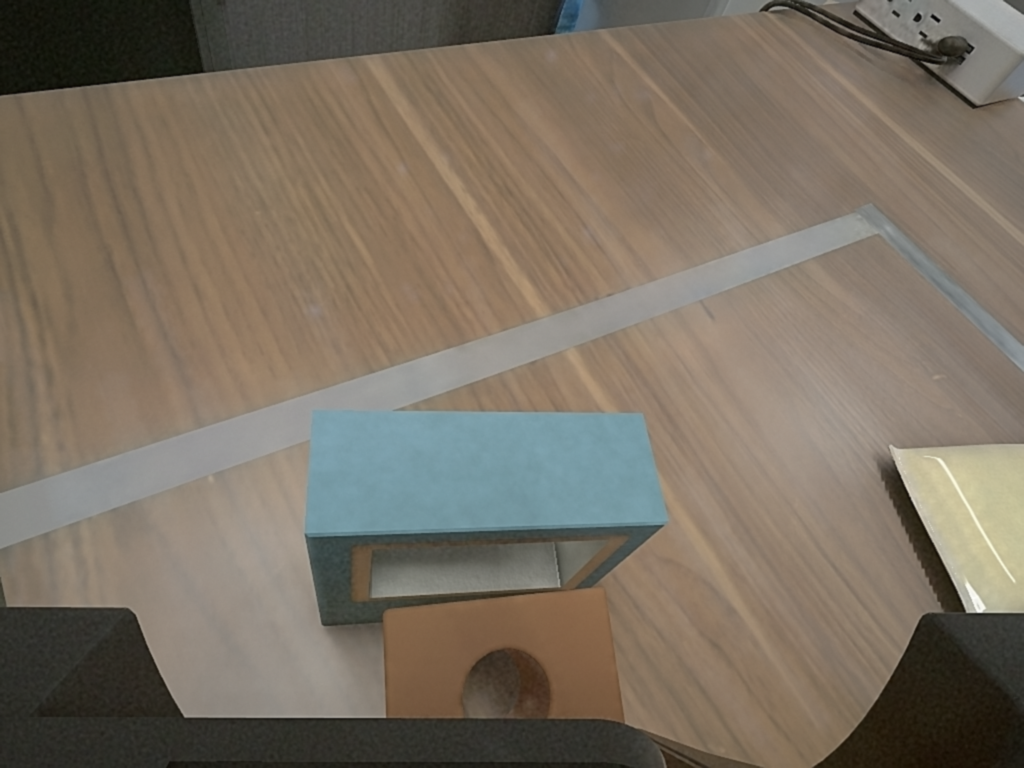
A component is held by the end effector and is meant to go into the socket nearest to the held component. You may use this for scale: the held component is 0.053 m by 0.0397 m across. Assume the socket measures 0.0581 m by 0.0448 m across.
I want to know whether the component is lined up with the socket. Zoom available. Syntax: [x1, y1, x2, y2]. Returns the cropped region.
[150, 258, 660, 768]
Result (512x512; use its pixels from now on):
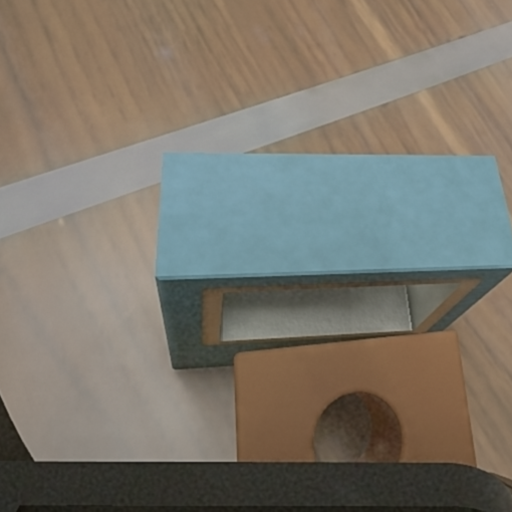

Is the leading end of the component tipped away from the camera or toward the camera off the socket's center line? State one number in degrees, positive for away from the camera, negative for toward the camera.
-11

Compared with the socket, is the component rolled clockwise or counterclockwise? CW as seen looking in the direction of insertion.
counterclockwise

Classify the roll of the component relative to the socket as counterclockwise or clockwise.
counterclockwise

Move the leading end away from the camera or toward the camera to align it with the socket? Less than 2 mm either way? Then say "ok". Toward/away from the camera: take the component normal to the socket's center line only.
ok

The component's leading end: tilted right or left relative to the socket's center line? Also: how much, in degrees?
0 deg
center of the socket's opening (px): [332, 314]
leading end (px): [338, 344]
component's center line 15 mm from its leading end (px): [343, 406]
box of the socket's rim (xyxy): [219, 282, 462, 341]
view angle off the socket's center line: 75 deg
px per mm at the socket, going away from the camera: 1.0
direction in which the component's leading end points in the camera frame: [-0.10, -0.93, 0.34]
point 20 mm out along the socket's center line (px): [338, 394]
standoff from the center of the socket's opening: 0.0077 m
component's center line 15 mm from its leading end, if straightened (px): [343, 405]
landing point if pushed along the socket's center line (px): [335, 314]
